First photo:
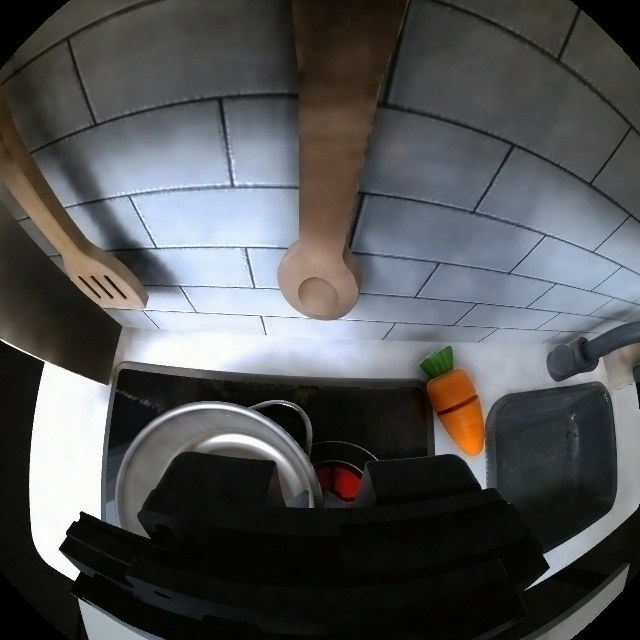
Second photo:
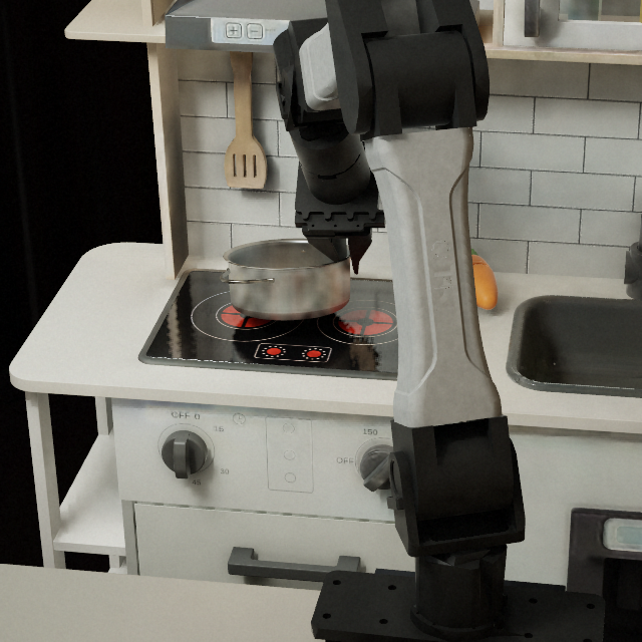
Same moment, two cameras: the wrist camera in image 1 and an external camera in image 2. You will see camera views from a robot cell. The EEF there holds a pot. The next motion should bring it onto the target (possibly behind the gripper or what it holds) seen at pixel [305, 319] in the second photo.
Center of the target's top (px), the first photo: (254, 500)
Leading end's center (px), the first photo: (232, 505)
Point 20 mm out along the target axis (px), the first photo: (249, 505)
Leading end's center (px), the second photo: (290, 307)
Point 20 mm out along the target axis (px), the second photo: (305, 300)
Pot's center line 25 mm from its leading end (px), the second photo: (289, 281)
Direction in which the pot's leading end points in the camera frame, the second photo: [0.03, 0.96, 0.27]
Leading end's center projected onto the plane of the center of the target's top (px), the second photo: (291, 320)
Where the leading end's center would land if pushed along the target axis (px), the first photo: (236, 502)

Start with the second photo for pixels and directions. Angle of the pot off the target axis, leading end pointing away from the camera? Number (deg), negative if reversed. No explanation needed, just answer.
-12

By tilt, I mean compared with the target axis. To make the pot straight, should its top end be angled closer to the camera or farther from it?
It should be angled closer to the camera.

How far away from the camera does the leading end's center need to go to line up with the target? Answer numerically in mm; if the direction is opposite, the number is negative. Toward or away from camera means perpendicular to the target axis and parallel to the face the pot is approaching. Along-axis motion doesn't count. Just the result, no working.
0.6

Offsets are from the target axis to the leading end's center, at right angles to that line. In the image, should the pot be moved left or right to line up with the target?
Right

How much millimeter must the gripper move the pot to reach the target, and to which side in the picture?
13.6 mm to the right

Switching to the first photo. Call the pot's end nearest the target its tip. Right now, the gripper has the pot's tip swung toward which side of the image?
Right

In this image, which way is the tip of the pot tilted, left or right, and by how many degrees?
Right, 3 degrees
